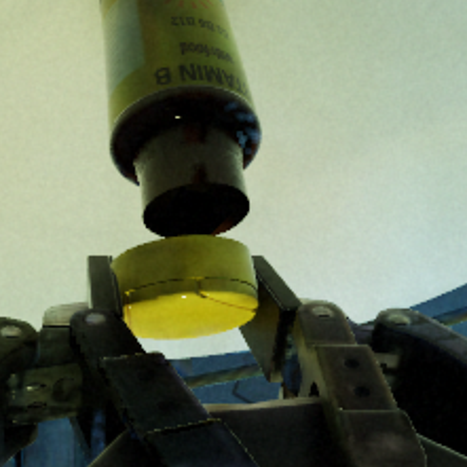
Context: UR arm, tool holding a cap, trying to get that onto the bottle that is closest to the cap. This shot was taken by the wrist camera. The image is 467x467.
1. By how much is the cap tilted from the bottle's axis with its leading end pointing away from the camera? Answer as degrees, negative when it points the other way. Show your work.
If it were straight, the cap would be seen about 64° from end-on
It's seen about 69° from end-on
Its back end leans 69 - 64 = 5° further from the camera, so its leading end points nearer to the camera
=> -5

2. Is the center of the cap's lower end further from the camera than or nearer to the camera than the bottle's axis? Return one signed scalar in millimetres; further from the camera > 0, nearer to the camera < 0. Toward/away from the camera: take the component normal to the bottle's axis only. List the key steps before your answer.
Leading end at (180, 264), bottle at (196, 213)
Gap along the axis ≈ 16.7 mm
Pushed straight on, it lands at (175, 213)
Its miss has a component of 3.1 px nearer to the camera
Scale that way ≈ 1.75 px/mm
Offset = 3.1 / 1.75 = 1.8 mm
=> -1.8

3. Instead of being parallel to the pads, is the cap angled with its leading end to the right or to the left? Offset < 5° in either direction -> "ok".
ok

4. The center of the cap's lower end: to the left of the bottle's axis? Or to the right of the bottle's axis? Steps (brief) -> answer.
Leading end at (180, 264), bottle at (196, 213)
Gap along the axis ≈ 16.7 mm
Pushed straight on, it lands at (175, 213)
Its miss has a component of 21.1 px to the left
Scale that way ≈ 3.4 px/mm
Offset = 21.1 / 3.4 = 6.2 mm
=> left
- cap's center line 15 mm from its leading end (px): (185, 316)
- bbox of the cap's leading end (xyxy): [110, 235, 250, 287]
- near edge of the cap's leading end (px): (176, 236)
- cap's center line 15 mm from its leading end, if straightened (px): (186, 314)
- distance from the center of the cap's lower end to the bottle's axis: 6.5 mm
